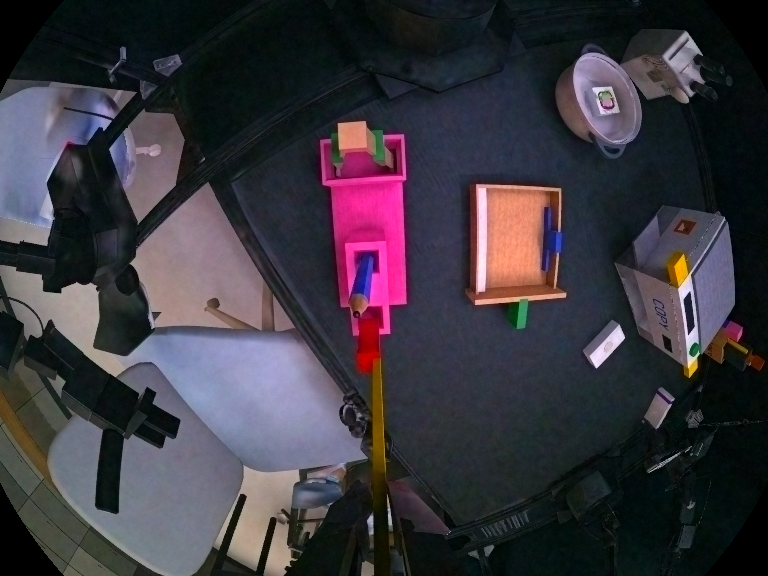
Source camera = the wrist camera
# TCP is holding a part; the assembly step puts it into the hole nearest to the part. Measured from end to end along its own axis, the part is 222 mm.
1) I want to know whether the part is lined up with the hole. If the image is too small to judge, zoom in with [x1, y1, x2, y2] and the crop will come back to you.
[330, 270, 430, 370]
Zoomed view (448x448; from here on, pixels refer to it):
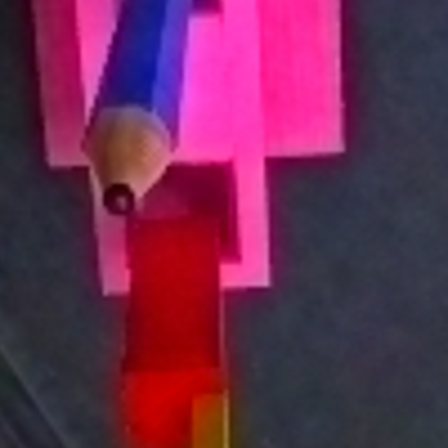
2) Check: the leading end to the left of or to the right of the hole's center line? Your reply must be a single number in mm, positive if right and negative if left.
0
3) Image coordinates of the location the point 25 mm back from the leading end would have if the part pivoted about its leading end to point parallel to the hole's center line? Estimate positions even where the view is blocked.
(175, 314)
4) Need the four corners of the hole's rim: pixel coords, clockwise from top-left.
(120, 164), (233, 159), (238, 261), (129, 266)
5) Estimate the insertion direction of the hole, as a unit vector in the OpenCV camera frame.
[-0.01, -0.30, 0.95]
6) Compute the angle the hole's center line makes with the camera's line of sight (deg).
23
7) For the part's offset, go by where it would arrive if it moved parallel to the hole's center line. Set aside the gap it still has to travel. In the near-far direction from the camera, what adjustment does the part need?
Move it nearer the camera.
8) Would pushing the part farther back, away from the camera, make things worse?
Yes
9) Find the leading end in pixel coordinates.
(179, 253)
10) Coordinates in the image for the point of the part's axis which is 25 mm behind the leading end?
(178, 311)
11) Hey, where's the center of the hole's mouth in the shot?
(180, 213)
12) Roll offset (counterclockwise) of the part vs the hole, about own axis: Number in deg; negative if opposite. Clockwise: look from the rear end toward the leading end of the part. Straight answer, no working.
1
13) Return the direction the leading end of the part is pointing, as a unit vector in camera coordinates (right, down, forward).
[-0.03, -0.28, 0.96]
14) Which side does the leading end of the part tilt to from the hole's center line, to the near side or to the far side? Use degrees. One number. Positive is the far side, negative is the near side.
1
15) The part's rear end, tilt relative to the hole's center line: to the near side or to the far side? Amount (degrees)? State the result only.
1° to the near side
